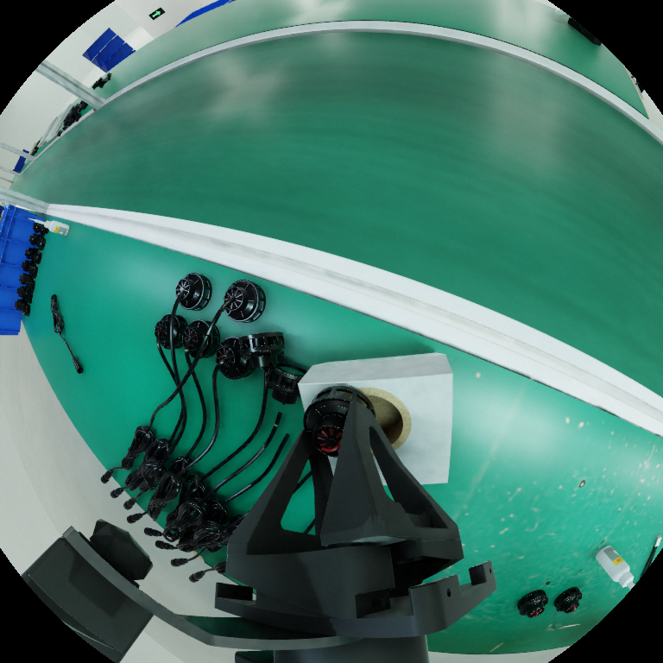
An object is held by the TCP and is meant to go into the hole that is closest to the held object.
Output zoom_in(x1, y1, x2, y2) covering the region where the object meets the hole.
zoom_in(240, 310, 420, 490)
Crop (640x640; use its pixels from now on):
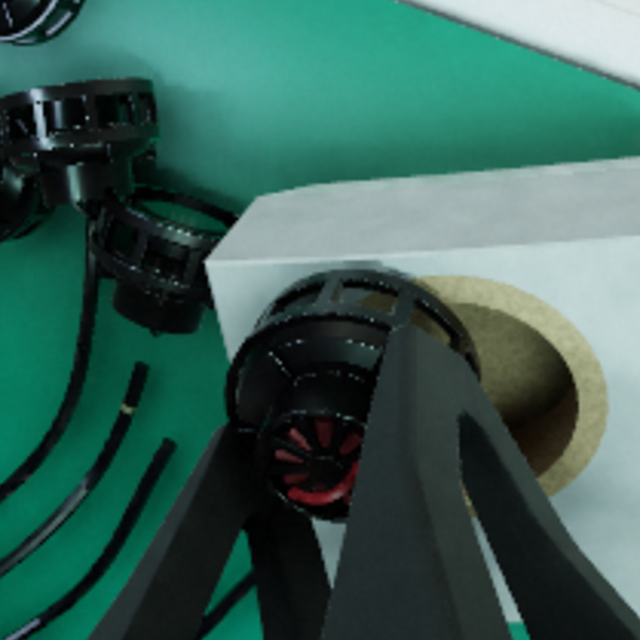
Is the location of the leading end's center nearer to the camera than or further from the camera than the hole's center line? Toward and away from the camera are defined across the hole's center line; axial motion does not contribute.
nearer
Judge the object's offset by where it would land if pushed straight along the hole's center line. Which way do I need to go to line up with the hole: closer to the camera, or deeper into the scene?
Deeper into the scene.
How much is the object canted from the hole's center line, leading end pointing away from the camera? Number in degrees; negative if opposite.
-1
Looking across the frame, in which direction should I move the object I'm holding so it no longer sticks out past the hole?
To the right.
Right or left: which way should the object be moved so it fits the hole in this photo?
right
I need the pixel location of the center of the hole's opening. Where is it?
(457, 406)
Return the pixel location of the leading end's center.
(364, 369)
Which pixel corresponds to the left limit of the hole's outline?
(342, 370)
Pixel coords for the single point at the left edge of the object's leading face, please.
(253, 334)
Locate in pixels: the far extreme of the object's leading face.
(340, 452)
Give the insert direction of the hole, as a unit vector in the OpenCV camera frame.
[0.25, -0.28, 0.93]
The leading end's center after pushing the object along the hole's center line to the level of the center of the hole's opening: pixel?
(367, 361)
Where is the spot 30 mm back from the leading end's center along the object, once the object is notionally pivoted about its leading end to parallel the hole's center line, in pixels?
(316, 483)
